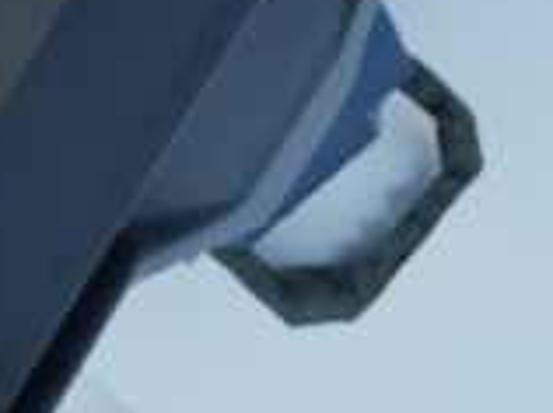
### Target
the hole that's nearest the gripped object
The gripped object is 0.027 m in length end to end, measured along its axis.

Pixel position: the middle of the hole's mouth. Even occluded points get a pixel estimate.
[350, 188]
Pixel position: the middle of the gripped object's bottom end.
[281, 155]
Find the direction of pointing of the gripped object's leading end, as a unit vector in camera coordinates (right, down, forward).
[0.13, 0.35, 0.93]
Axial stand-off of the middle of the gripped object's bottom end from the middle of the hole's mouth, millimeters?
Hard to tell when looking along the axis: about 9 to 35 mm. A look from the side would help.
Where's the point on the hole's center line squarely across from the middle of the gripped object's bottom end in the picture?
[351, 133]
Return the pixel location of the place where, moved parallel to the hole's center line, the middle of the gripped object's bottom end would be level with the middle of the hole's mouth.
[286, 208]
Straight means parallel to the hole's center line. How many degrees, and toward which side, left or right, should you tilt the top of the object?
11 degrees, right
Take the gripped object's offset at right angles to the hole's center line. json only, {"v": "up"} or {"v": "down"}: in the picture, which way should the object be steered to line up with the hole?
{"v": "up"}
